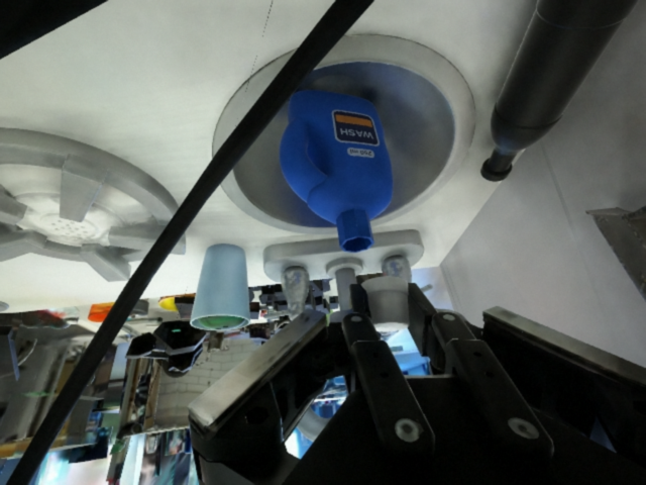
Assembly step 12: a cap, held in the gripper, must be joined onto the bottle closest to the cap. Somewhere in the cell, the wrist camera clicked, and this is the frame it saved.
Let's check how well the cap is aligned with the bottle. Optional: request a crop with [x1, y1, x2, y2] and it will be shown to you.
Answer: [290, 200, 460, 370]
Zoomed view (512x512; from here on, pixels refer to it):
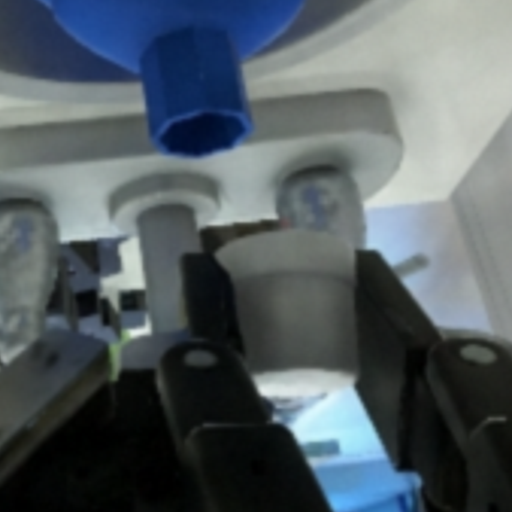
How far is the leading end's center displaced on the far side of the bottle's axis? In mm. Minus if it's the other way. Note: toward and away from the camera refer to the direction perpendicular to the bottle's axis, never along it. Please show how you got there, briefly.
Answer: Leading end at x=282, y=256, bottle at x=202, y=135
Gap along the axis ≈ 25.8 mm
Pushed straight on, it lands at x=255, y=132
Its miss has a component of 7.6 px to the far side
Scale that way ≈ 2.4 px/mm
Offset = 7.6 / 2.4 = 3.2 mm
Answer: 3.2
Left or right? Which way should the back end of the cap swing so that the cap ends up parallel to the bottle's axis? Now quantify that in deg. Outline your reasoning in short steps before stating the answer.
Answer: Leading end at x=282, y=256
20 mm back along its center line: x=293, y=367
If it were straight, that would be at x=305, y=366
The difference has a component of 12.5 px left
At about 5.93 px/mm, that's 12.5 / 5.93 = 2.1 mm
Its back end leans asin(2.1 / 20) = 6° that way, so its leading end points right
Answer: Right, 6 degrees
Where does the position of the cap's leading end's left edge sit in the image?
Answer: x=212, y=261
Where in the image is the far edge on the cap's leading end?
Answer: x=285, y=279
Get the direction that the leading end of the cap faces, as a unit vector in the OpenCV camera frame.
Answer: [0.00, -0.87, 0.49]
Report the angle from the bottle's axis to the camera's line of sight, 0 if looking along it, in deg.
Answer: 62 degrees
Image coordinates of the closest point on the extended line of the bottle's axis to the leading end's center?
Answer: x=224, y=260
